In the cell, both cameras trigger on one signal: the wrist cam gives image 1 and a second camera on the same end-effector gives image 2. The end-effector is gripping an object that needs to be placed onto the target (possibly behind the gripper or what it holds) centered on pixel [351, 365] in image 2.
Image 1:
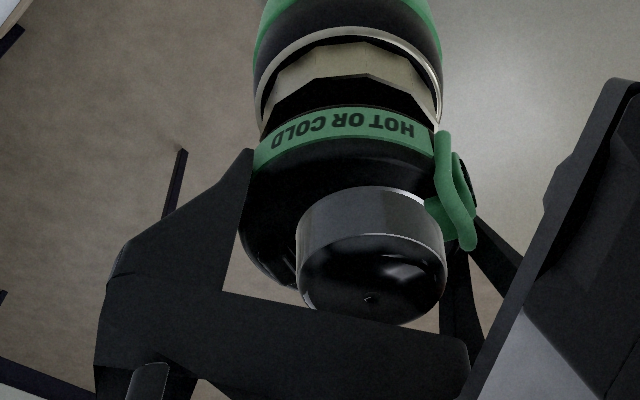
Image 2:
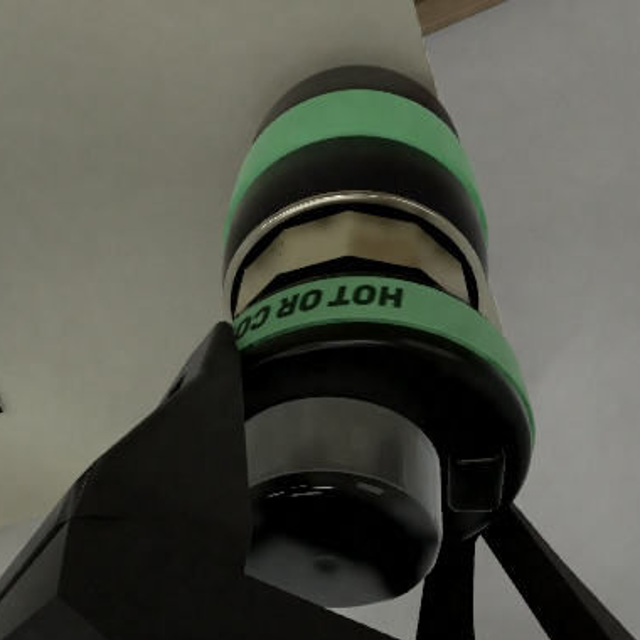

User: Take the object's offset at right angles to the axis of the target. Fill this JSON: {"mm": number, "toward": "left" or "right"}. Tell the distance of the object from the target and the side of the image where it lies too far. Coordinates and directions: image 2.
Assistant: {"mm": 1.5, "toward": "right"}
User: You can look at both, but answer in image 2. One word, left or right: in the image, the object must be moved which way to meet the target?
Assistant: left
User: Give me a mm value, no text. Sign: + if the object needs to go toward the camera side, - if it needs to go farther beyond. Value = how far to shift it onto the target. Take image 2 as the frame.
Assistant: -3.5
